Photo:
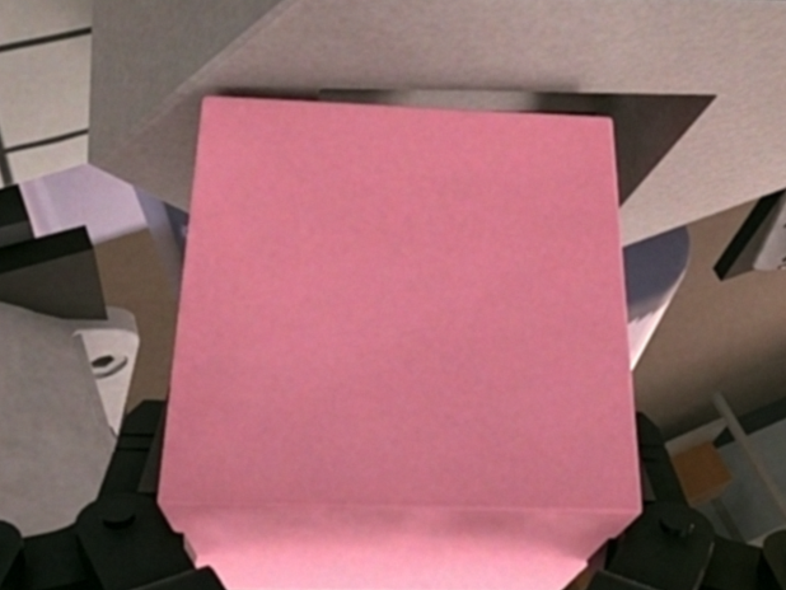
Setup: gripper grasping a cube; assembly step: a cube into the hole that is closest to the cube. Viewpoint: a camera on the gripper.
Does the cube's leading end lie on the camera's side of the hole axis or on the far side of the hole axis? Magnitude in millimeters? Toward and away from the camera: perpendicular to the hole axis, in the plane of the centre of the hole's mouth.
Camera's side, 8 mm
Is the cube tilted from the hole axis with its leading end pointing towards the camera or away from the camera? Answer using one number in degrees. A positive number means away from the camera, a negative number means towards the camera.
10
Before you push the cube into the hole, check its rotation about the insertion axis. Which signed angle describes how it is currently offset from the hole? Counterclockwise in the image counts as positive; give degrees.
+3°
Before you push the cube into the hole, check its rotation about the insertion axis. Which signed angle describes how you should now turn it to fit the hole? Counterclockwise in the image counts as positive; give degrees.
-3°
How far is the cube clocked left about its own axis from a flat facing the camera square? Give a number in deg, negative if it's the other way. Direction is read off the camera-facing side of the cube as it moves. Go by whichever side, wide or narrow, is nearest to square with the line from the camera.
-2
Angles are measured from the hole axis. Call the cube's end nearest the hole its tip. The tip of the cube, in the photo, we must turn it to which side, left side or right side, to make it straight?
left
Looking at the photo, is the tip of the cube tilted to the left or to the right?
To the right.
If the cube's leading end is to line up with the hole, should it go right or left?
Right
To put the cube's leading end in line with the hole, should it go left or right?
Right
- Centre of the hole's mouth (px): (488, 167)
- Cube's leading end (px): (400, 204)
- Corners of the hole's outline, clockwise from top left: (319, 88), (718, 94), (606, 223), (307, 224)
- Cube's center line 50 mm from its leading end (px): (395, 448)
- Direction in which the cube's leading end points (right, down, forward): [-0.01, -0.90, 0.43]
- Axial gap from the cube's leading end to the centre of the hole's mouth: 10 mm
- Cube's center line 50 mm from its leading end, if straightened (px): (412, 457)
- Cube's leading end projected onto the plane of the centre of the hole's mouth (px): (398, 157)
